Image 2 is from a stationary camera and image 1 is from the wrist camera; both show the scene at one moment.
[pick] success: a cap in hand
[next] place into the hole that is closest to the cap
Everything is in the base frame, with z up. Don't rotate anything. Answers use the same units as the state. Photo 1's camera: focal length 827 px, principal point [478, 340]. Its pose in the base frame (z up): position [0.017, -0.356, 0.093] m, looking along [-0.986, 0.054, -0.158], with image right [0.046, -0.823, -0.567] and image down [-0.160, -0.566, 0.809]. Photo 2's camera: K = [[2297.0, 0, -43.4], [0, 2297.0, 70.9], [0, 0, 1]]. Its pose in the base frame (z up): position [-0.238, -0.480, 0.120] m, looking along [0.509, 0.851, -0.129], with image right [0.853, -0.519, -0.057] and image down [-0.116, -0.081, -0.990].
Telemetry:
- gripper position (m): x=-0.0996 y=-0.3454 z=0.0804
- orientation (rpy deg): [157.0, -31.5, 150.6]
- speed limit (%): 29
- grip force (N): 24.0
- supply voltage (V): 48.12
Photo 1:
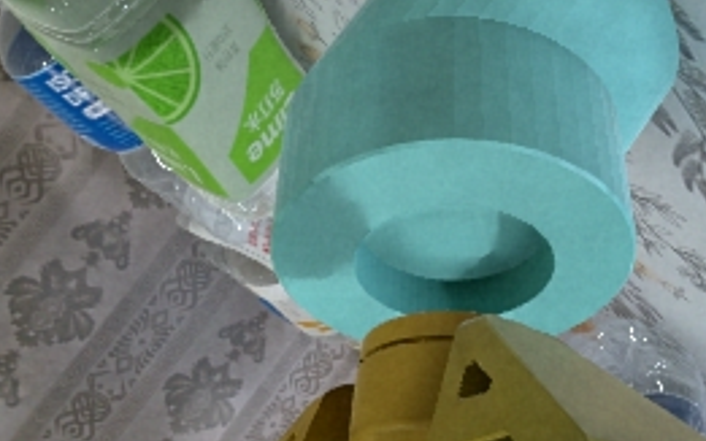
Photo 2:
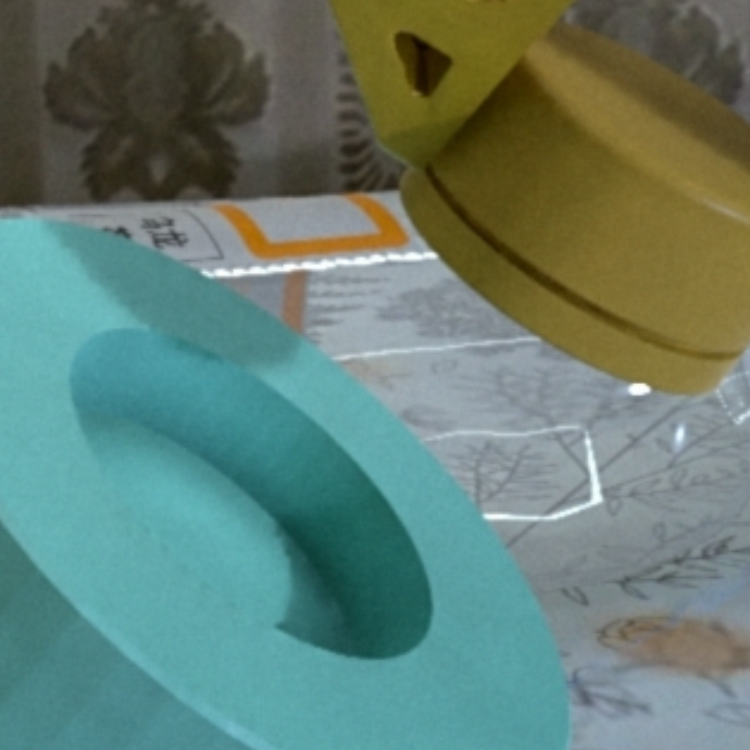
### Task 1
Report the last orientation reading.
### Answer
[157.0, -31.5, 150.6]
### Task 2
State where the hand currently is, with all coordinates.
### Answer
x=-0.0996 y=-0.3454 z=0.0804
